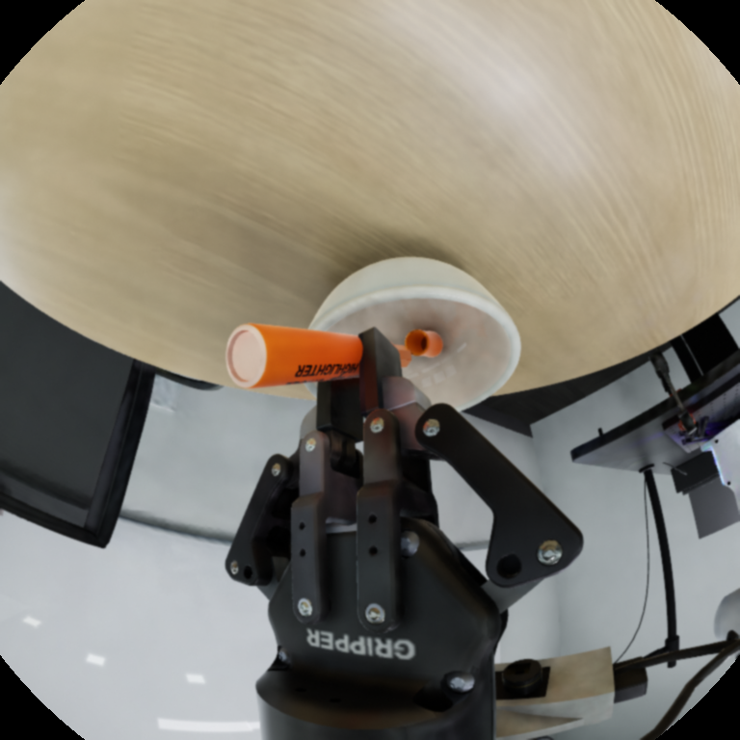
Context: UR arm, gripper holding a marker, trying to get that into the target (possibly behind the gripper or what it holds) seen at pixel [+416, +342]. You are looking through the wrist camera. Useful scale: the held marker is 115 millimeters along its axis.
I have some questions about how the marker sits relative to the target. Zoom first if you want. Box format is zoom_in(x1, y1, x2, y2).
zoom_in(360, 310, 460, 410)
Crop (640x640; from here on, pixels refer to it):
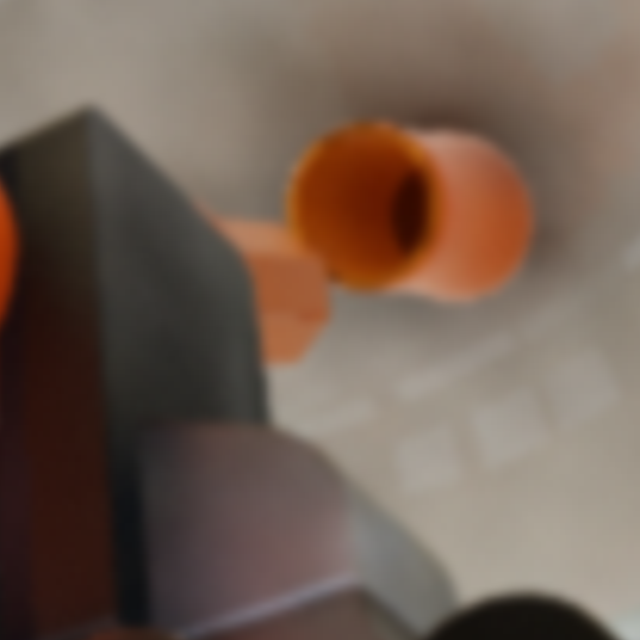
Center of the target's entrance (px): (362, 206)
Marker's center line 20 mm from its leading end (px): (172, 296)
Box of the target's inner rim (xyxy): [296, 134, 430, 277]
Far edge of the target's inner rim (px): (295, 203)
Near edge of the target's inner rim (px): (431, 209)
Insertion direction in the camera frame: [0.51, -0.03, 0.86]
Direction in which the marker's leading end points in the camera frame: [0.45, -0.03, 0.89]
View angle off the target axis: 22.6°
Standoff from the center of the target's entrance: 28.7 mm
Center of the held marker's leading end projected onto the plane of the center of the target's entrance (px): (381, 298)
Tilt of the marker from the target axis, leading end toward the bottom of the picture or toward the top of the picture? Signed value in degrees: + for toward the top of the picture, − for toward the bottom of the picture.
-0.4
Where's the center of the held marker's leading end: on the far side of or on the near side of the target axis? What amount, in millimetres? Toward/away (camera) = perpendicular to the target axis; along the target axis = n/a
Near side, 2.7 mm
